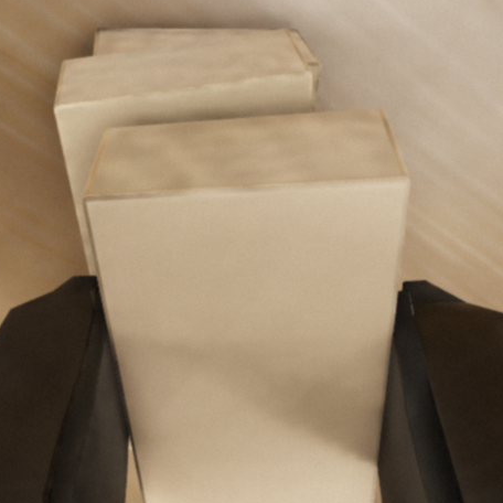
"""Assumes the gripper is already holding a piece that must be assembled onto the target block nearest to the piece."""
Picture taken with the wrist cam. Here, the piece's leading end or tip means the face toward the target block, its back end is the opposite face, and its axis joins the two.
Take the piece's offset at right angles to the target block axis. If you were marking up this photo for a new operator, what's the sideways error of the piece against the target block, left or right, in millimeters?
Right, 5.4 mm
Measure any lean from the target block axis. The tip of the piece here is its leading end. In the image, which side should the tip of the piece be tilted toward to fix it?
Left
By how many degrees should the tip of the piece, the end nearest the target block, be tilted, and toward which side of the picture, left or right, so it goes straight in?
8° to the left
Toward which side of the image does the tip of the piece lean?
Right
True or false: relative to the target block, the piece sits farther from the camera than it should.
True
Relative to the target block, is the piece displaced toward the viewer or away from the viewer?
Away from the viewer
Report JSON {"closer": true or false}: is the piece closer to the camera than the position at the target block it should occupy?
{"closer": false}
